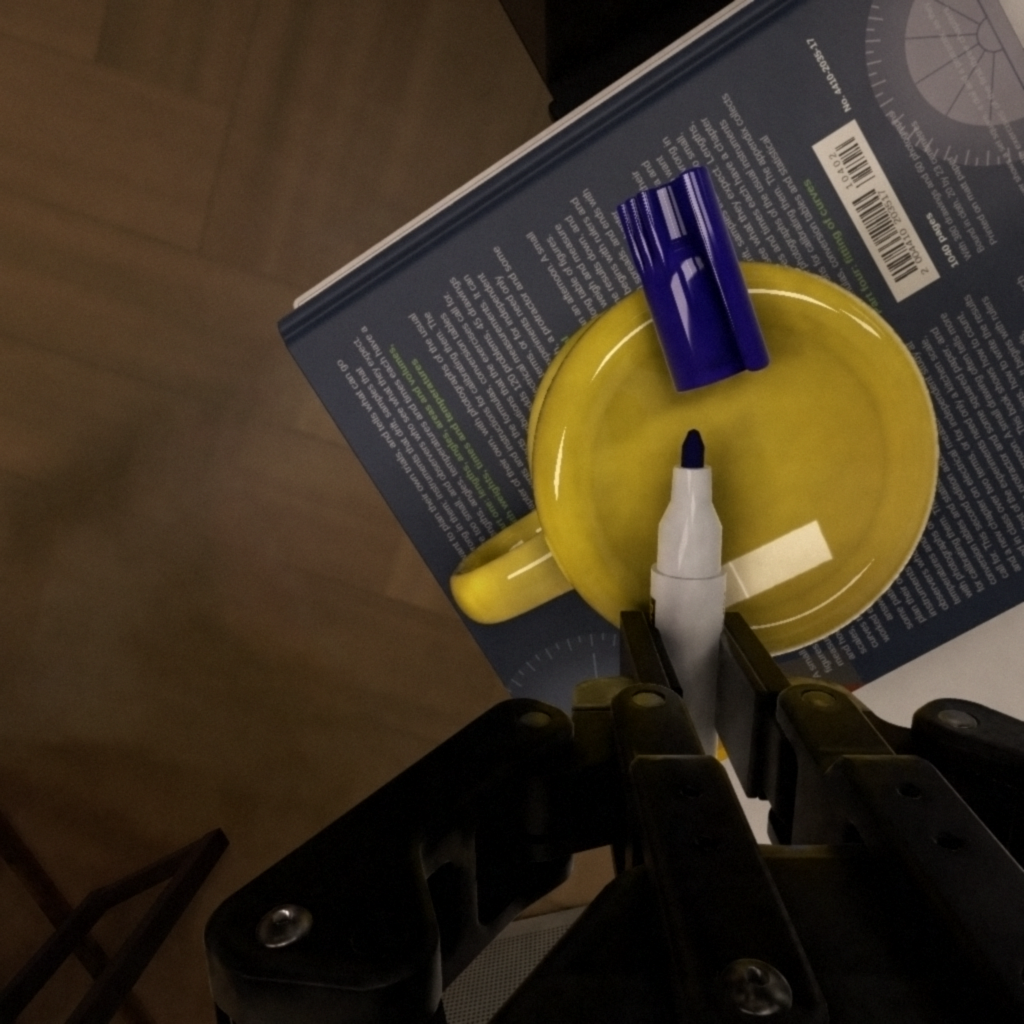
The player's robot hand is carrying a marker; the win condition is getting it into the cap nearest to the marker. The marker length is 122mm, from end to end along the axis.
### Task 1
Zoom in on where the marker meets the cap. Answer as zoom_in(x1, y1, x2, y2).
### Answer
zoom_in(600, 300, 850, 550)
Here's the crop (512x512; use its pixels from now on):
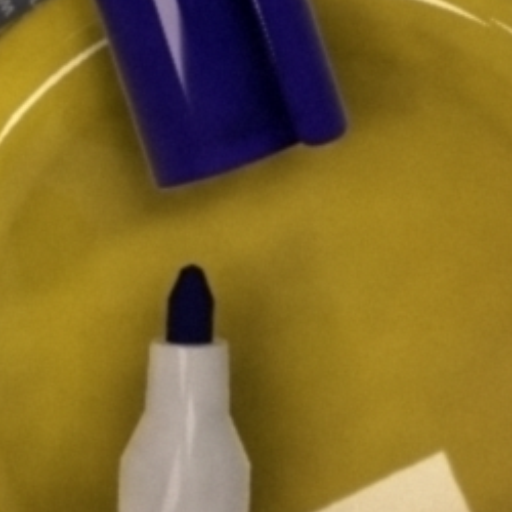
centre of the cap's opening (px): [235, 163]
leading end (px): [192, 263]
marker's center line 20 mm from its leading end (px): [184, 467]
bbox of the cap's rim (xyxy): [168, 139, 303, 187]
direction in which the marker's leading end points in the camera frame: [-0.01, -0.98, -0.22]
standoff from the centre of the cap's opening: 7 mm
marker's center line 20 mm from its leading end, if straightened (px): [256, 457]
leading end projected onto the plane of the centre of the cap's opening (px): [168, 191]
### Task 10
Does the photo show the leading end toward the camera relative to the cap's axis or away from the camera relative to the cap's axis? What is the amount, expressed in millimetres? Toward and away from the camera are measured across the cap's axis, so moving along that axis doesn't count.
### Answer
Hard to tell from this view: probably between 9 mm toward and 1 mm away. A closer look or another angle would help.
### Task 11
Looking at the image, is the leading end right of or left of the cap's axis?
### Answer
left
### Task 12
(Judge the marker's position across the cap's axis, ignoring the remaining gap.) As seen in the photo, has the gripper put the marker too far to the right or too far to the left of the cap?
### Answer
It has put it too far to the left.
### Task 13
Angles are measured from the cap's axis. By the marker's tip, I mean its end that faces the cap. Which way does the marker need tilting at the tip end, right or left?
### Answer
Left
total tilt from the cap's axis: 19.8 deg
